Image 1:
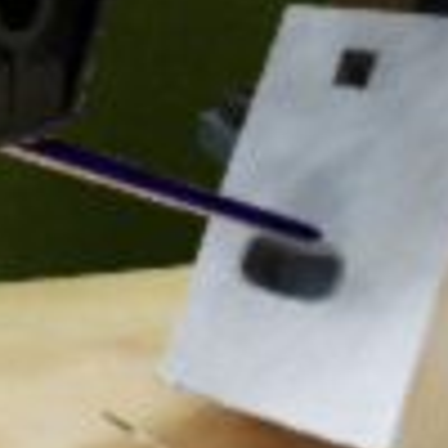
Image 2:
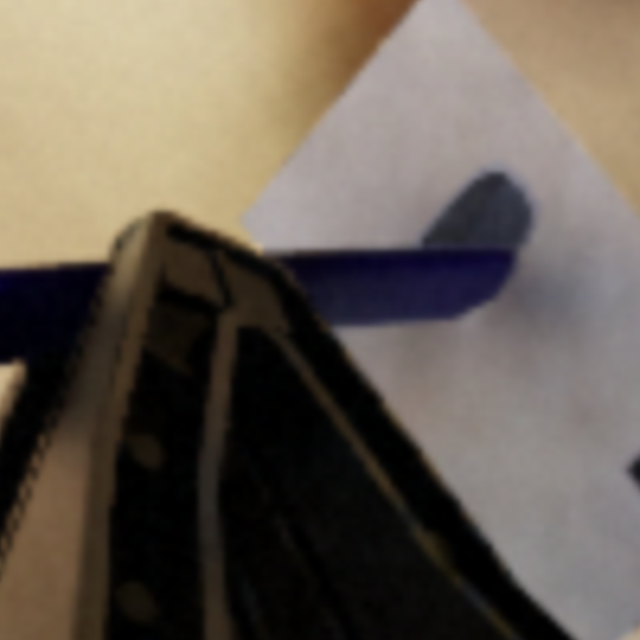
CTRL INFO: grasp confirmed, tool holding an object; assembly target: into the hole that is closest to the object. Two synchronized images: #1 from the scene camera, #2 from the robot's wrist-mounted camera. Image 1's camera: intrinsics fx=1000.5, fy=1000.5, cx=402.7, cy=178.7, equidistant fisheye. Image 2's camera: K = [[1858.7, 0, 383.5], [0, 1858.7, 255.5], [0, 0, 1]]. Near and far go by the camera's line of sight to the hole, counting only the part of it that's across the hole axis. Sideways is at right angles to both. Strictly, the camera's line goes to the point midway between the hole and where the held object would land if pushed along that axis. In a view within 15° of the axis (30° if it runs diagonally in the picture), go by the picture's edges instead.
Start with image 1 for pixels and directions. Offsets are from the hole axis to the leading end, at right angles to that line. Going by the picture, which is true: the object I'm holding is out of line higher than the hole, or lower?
higher

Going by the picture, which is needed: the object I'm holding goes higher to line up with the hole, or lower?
lower

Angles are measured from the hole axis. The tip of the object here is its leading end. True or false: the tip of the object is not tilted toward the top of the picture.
False

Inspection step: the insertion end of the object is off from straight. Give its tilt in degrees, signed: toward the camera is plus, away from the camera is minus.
7°
